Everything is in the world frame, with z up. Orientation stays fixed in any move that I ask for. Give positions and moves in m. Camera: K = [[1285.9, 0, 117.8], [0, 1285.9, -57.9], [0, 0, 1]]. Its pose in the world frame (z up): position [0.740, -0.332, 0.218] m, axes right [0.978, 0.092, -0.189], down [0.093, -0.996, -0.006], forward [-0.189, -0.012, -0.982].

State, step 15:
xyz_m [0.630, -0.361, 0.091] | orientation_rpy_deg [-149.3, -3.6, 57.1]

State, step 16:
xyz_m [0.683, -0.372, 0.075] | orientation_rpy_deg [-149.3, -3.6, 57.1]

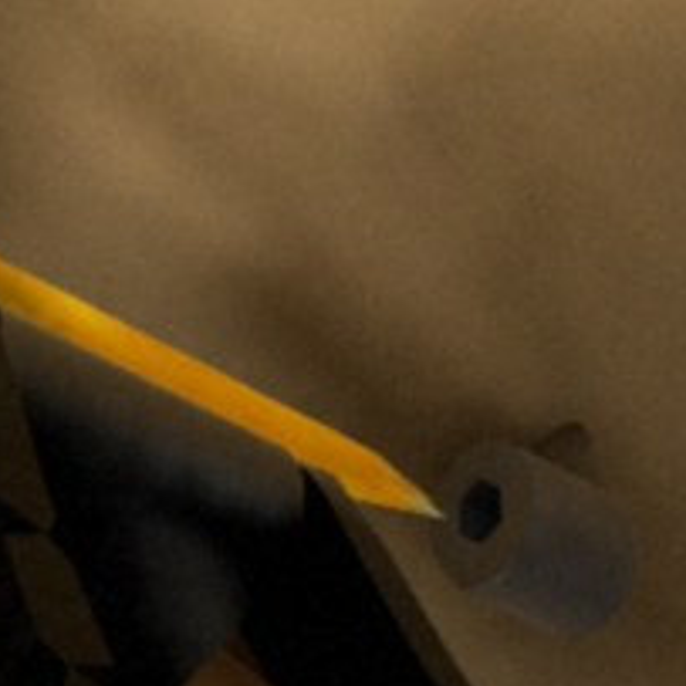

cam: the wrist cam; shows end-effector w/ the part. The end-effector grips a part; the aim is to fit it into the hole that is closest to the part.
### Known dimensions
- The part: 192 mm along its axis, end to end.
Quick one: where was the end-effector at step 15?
[0.630, -0.361, 0.091]
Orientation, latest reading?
[-149.3, -3.6, 57.1]
